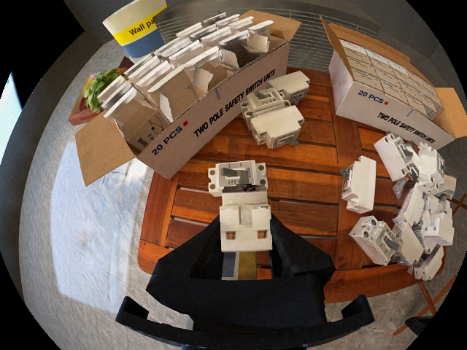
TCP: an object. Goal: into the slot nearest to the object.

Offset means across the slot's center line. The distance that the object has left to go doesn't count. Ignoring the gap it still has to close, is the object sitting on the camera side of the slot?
Yes
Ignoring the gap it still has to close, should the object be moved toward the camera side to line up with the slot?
No
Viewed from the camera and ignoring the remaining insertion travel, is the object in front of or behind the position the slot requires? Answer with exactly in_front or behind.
in_front
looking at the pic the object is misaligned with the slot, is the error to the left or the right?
to the right
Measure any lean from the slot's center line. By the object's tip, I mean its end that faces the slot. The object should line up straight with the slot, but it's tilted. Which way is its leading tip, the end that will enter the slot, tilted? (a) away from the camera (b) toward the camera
b
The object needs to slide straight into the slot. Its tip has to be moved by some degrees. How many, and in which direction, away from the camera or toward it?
13 degrees, away from the camera.
